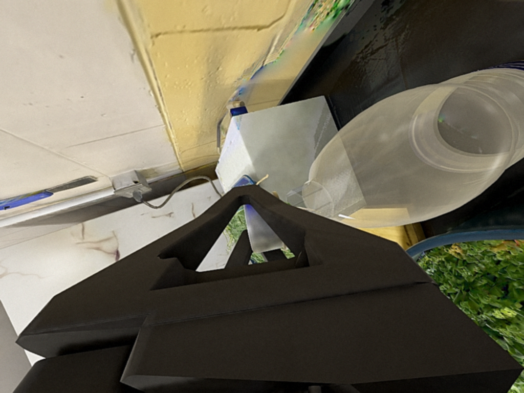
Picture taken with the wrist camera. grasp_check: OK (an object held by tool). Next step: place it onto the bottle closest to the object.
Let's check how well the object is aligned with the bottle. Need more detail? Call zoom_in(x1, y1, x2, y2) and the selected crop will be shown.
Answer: zoom_in(240, 150, 350, 260)
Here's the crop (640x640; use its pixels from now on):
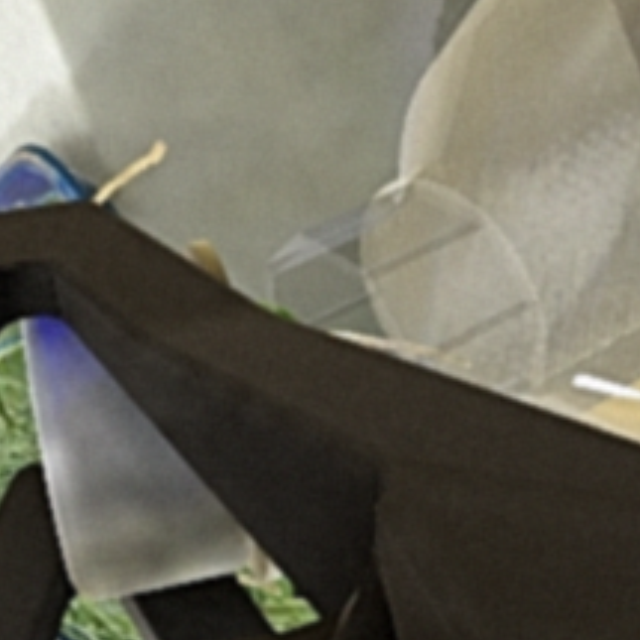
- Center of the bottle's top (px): (338, 352)
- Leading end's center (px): (235, 406)
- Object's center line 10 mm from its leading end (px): (134, 427)
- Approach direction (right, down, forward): [0.86, -0.37, 0.35]
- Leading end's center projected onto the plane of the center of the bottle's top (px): (339, 354)
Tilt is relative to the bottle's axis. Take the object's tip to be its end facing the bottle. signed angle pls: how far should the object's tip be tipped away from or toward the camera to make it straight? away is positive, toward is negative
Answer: +14°
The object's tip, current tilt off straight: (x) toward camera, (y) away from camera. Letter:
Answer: x
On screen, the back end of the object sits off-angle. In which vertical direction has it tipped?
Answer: Up
